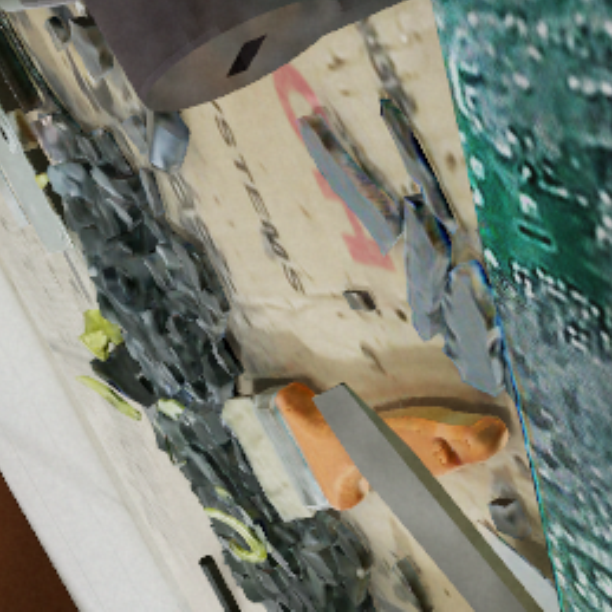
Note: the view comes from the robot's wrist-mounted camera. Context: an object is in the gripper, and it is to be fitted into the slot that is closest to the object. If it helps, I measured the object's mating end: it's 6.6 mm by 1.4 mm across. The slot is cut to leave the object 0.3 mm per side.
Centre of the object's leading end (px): x=327, y=390
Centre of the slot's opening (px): x=245, y=57
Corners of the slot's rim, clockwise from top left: x=243, y=43, x=267, y=34, x=247, y=69, x=225, y=78
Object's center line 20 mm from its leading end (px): x=468, y=562
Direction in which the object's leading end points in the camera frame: [-0.60, -0.78, -0.17]
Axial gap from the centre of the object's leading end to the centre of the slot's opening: 27 mm
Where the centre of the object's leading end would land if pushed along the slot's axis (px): x=173, y=119
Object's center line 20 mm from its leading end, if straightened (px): x=442, y=592

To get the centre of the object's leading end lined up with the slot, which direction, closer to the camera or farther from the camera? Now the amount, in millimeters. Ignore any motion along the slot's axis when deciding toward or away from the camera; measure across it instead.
Closer, 7 mm

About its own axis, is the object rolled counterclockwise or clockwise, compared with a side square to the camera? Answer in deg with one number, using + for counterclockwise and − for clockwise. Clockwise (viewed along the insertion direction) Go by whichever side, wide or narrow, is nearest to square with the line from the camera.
-32

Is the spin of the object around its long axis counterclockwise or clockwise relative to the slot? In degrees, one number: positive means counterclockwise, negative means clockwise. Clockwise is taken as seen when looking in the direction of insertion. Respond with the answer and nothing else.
-16

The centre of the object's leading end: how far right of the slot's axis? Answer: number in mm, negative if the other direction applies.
-8

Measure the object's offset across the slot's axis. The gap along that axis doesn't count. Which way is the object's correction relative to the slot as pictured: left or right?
Right

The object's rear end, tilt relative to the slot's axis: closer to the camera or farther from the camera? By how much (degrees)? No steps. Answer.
Farther, 8°

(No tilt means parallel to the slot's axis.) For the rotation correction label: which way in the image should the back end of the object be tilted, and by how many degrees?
Left, 9°

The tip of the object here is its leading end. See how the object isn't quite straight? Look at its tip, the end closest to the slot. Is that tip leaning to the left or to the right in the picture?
Left
